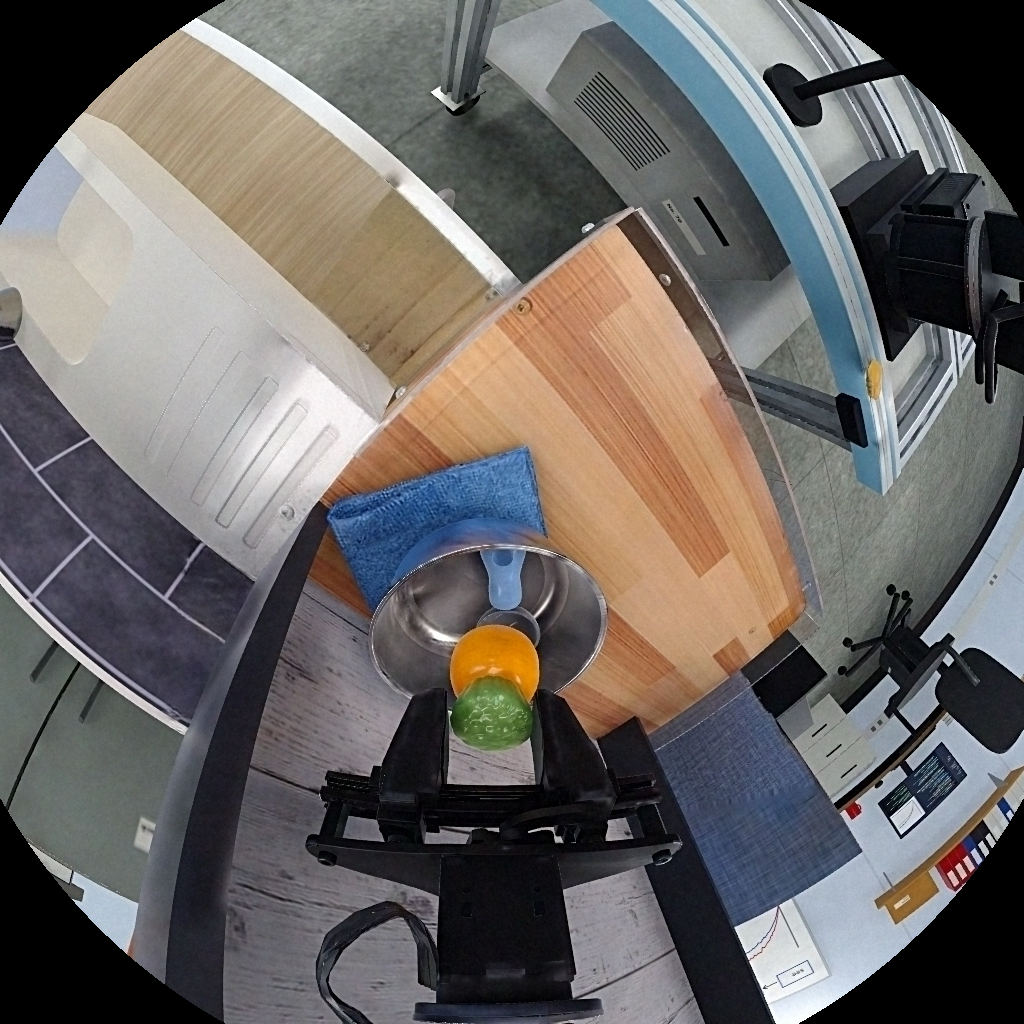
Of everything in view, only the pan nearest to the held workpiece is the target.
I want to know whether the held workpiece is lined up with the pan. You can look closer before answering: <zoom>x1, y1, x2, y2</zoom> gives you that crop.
<zoom>300, 480, 700, 880</zoom>
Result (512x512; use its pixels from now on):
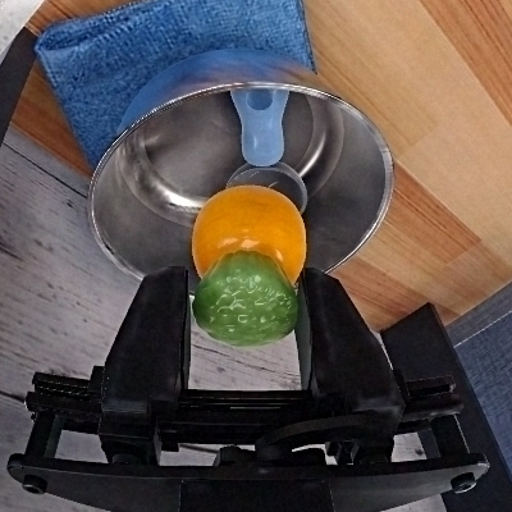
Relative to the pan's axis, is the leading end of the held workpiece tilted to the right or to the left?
right
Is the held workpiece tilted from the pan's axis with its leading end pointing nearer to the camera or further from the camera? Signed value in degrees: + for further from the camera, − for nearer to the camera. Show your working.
Leading end at (249, 223)
30 mm back along its center line: (248, 281)
If it were straight, that would be at (264, 290)
The difference has a component of 10.2 px nearer to the camera
At about 1.76 px/mm, that's 10.2 / 1.76 = 5.8 mm
Its tail end leans asin(5.8 / 30) = 11° that way, so its leading end points further from the camera
So: 11
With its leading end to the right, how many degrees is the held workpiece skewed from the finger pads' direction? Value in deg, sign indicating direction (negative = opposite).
2
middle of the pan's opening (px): (247, 213)
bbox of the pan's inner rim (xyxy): [96, 89, 389, 297]
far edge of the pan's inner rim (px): (264, 294)
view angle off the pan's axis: 47 degrees
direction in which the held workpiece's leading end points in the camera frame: [-0.02, -0.30, 0.95]
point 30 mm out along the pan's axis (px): (261, 278)
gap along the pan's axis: 5.9 mm
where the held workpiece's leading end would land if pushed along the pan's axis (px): (247, 212)
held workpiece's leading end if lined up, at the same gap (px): (250, 225)
